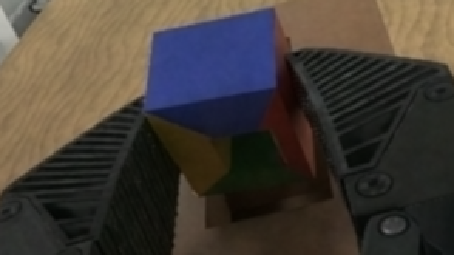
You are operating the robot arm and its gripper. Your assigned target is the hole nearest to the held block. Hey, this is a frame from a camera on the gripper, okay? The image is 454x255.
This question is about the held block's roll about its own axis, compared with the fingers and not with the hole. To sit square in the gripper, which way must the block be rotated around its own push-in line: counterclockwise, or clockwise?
It must be rotated counterclockwise, by 8 degrees.
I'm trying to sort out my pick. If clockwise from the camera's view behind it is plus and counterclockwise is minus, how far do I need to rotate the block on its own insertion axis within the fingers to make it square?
-8°
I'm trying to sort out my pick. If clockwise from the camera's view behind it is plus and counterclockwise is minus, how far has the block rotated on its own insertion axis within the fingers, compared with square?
8°
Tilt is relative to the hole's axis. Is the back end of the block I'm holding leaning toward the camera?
Yes.
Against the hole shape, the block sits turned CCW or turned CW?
CW
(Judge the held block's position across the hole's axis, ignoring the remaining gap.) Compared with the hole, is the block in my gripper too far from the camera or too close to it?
It's too far from the camera.
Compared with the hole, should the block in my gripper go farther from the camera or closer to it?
It should go closer to the camera.
